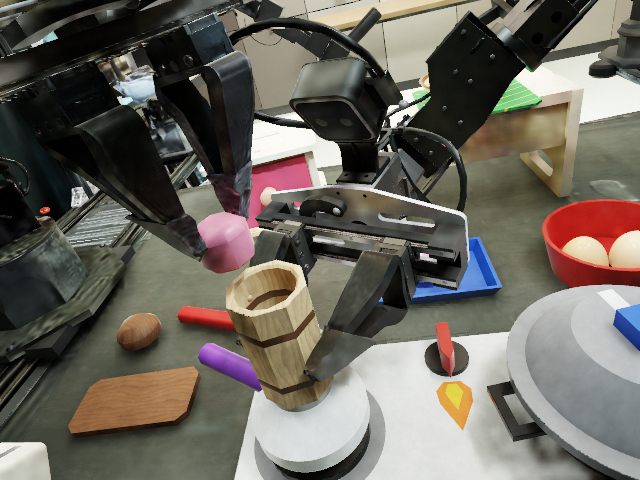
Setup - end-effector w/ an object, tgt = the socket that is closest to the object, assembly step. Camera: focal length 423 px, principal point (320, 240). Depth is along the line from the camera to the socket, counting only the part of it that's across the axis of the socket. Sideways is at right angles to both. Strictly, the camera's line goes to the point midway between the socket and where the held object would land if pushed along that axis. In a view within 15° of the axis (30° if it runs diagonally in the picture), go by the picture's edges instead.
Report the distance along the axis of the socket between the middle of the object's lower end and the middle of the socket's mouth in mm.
12.7 mm

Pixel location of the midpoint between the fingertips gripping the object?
(224, 238)

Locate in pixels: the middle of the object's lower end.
(232, 260)

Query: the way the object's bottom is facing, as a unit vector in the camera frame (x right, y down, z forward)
[0.21, 0.78, 0.59]

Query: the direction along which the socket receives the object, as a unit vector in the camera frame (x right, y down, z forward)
[0.21, 0.82, 0.53]

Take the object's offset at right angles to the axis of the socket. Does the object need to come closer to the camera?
Yes.

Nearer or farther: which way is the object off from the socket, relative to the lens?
Farther

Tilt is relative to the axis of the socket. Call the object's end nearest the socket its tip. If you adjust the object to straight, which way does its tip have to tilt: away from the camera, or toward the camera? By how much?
Toward the camera, 4.1 degrees

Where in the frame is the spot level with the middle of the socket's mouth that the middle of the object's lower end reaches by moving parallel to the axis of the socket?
(239, 279)

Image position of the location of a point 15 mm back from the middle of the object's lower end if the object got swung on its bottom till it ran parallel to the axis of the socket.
(222, 237)
